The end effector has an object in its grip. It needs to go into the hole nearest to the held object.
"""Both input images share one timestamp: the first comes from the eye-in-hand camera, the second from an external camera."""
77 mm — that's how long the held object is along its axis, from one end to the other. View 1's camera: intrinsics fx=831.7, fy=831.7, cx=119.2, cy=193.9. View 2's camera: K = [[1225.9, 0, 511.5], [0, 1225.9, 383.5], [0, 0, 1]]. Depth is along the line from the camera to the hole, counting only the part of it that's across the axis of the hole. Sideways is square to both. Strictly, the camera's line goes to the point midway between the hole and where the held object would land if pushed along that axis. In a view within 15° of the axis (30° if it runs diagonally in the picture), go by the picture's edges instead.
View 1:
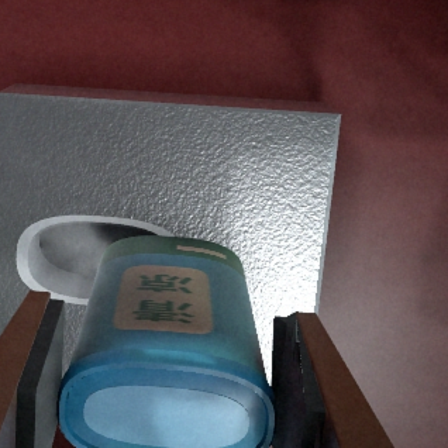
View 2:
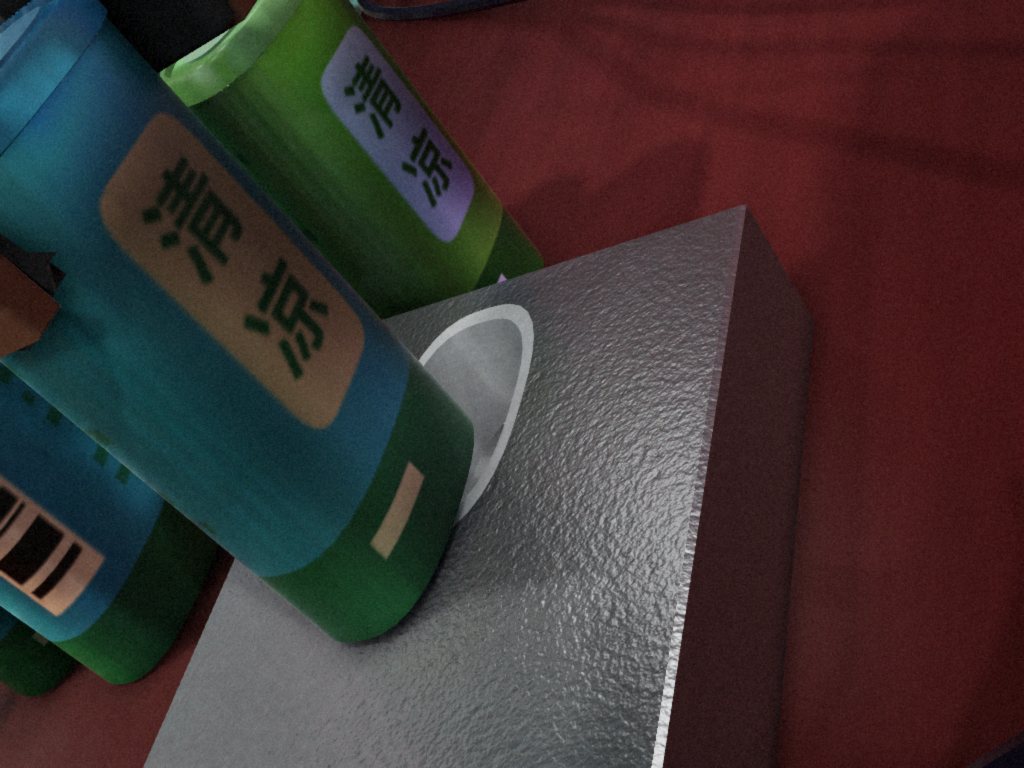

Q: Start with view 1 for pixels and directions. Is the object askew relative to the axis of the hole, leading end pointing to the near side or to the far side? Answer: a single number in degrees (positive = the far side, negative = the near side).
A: -1
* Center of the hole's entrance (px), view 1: (100,261)
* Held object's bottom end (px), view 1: (171,273)
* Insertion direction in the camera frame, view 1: [0.07, -0.23, 0.97]
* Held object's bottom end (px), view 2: (399,518)
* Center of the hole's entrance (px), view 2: (449,418)
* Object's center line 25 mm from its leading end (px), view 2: (282,404)
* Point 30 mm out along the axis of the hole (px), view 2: (325,279)
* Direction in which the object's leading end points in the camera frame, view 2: [0.55, 0.64, 0.54]
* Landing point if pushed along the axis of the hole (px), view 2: (407,525)
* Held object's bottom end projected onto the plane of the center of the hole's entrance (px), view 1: (171,271)
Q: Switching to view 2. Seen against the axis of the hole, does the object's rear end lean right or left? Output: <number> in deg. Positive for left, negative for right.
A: 1
